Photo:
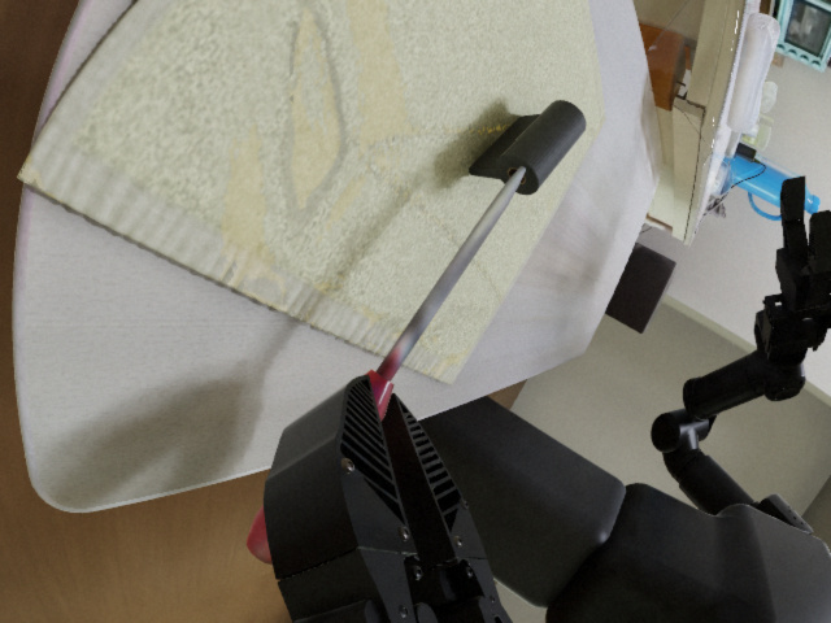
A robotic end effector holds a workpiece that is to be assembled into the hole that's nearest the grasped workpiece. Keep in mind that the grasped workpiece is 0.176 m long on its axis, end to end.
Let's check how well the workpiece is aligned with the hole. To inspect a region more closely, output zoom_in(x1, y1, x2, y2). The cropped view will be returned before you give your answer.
zoom_in(450, 120, 580, 250)
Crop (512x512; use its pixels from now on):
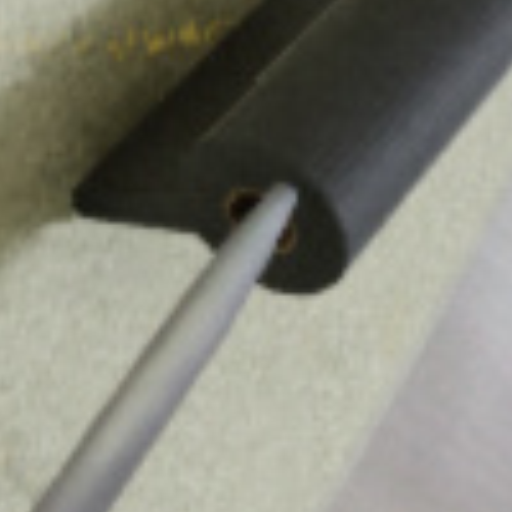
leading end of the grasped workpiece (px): [287, 190]
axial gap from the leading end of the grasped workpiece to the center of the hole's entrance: 2.4 mm

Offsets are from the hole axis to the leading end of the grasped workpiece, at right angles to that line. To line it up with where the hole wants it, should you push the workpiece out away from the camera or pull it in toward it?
Push out

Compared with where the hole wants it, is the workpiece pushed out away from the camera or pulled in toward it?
Pulled in

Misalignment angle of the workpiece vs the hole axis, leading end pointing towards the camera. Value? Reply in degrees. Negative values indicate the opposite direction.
5
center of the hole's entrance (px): [260, 220]
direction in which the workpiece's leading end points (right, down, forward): [0.56, -0.81, 0.17]
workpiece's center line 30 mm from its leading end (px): [139, 404]
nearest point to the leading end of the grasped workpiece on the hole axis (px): [248, 233]

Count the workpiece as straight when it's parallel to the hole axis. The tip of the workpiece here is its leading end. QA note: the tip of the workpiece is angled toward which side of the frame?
Left
